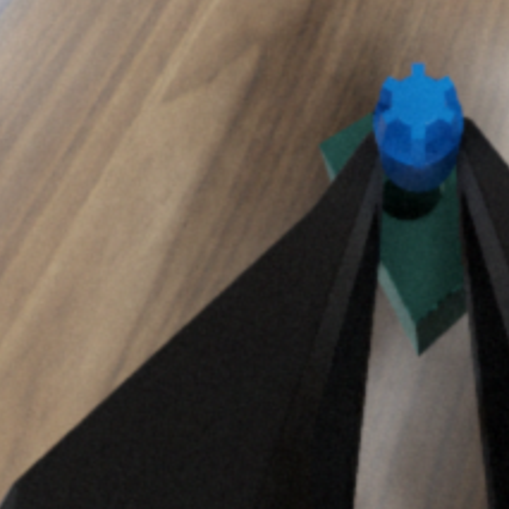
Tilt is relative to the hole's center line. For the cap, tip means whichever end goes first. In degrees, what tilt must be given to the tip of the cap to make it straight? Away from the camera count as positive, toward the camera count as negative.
-7°

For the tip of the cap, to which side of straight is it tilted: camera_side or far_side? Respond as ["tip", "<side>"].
["tip", "far_side"]

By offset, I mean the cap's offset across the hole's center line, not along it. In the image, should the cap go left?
Yes

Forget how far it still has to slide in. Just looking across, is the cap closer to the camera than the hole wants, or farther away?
closer
